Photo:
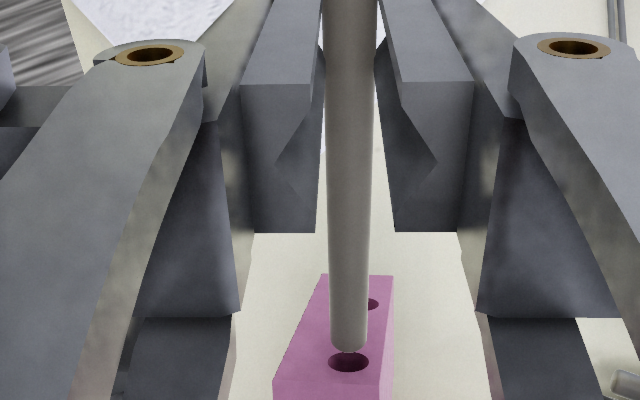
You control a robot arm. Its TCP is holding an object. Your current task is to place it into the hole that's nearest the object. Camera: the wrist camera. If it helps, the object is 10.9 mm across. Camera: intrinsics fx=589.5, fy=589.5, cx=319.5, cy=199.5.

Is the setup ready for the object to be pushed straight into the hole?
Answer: No. Tilt the object's back end 24° away from the viewer, pivoting on its leading end. Shift the object 0.0006 m toward the viewer. Then slide it straight in.
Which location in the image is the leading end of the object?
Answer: [348, 340]
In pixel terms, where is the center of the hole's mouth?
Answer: [348, 361]
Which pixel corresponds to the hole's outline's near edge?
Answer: [348, 372]
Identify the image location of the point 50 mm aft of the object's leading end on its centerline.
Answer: [348, 209]
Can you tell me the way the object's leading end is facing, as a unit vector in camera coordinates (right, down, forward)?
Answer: [0.03, 0.80, 0.61]
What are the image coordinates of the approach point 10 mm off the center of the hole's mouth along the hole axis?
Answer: [347, 331]
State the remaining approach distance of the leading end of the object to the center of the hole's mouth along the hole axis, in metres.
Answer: 0.0066 m
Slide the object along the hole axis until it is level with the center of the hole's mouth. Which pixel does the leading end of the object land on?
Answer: [348, 360]
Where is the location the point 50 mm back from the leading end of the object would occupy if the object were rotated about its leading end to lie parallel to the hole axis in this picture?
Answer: [345, 176]
